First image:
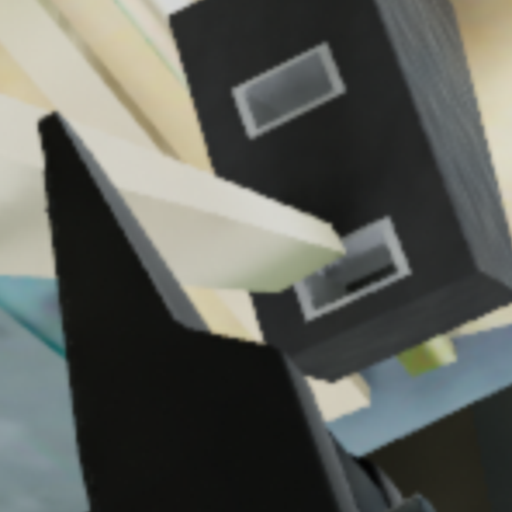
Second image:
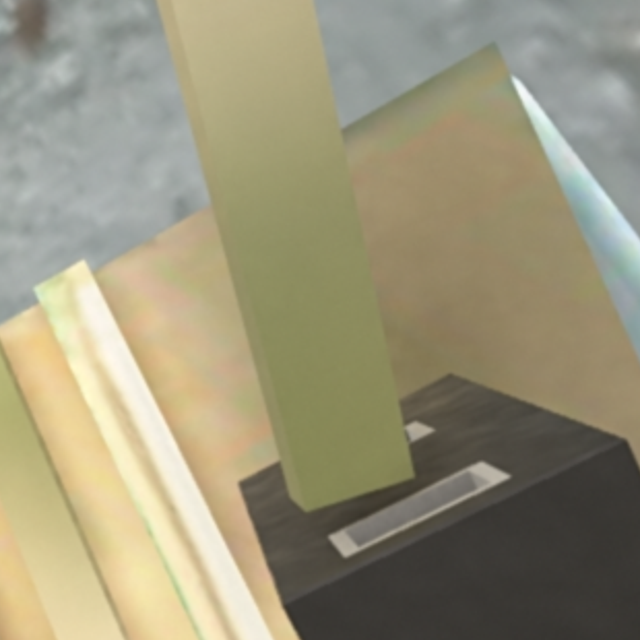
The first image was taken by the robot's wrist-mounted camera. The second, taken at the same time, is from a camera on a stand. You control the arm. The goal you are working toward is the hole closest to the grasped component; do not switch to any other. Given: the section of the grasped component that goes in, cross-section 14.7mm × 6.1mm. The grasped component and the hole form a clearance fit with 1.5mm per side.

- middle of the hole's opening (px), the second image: (414, 508)
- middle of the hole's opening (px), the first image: (347, 268)
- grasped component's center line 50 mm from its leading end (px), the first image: (253, 247)
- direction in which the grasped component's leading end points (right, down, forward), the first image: [0.16, 0.27, 0.95]
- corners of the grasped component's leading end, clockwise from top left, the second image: (291, 500), (396, 463), (415, 479), (305, 518)
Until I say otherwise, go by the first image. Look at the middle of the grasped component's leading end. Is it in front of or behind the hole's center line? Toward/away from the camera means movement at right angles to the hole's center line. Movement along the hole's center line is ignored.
behind
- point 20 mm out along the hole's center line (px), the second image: (344, 369)
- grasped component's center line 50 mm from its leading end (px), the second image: (257, 101)
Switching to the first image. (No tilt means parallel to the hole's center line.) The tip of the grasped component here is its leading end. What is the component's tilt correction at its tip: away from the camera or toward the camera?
The tip needs 17.0° toward the camera.
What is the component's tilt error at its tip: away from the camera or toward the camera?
The tip is off by 17.0° away from the camera.
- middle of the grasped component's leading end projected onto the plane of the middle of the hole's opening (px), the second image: (368, 522)
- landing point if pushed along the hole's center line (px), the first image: (314, 263)
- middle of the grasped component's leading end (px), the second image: (351, 490)
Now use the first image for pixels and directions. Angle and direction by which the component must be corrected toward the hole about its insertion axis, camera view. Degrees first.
6.6° clockwise
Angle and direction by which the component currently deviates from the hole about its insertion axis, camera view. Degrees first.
6.6° counterclockwise
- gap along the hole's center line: 4.8 mm
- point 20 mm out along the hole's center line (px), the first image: (303, 248)
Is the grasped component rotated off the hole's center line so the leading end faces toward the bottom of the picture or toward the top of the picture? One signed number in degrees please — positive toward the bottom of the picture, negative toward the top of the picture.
-1.6
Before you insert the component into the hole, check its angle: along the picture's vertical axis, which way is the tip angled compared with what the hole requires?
Up
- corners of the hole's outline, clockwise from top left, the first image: (298, 264), (381, 225), (398, 272), (313, 312)
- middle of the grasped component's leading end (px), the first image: (304, 258)
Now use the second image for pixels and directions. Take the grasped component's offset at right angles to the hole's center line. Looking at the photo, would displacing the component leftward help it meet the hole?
No
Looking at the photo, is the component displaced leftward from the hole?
Yes
